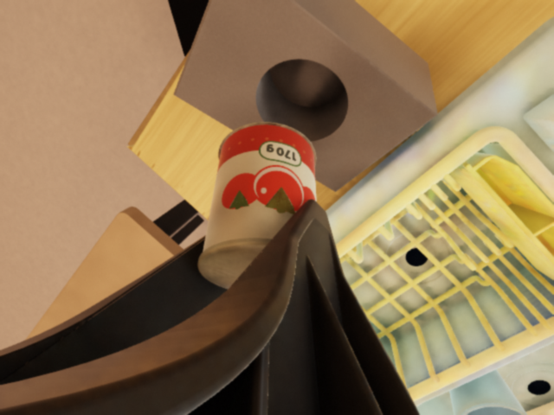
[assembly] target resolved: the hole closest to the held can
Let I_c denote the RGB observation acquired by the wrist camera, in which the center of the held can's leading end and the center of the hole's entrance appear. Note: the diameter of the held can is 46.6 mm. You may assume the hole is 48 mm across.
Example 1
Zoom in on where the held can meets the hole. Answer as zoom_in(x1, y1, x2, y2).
zoom_in(150, 0, 460, 310)
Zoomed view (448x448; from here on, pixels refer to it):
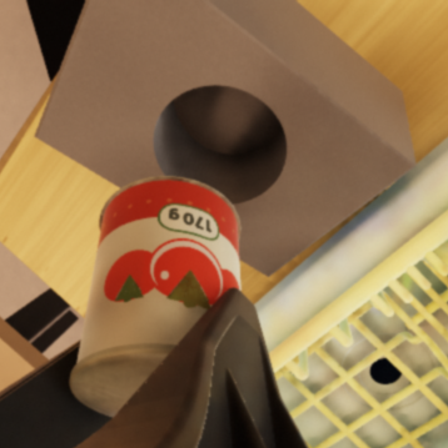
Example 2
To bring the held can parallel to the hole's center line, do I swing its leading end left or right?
Right
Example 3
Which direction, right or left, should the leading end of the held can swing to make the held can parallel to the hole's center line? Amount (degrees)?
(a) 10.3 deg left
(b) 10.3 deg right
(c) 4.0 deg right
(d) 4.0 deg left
b
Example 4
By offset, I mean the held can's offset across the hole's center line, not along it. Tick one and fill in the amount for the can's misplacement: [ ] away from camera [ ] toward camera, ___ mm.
Away from camera, 11.4 mm
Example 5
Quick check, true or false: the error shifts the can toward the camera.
False
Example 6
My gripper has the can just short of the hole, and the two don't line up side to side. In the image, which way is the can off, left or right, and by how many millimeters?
Left, 8.2 mm
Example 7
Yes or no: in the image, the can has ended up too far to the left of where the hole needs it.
Yes
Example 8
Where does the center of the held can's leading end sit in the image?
(170,231)
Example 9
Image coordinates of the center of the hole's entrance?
(218,151)
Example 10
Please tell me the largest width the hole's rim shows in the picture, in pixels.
135
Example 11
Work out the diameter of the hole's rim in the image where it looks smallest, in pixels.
117
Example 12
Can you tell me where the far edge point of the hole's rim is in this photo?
(202,201)
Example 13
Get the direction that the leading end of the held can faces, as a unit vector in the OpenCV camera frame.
[0.03, -0.82, 0.57]
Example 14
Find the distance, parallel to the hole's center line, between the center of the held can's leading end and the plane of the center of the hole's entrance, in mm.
34.3 mm
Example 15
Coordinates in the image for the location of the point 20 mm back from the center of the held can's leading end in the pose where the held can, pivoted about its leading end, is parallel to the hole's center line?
(155,275)
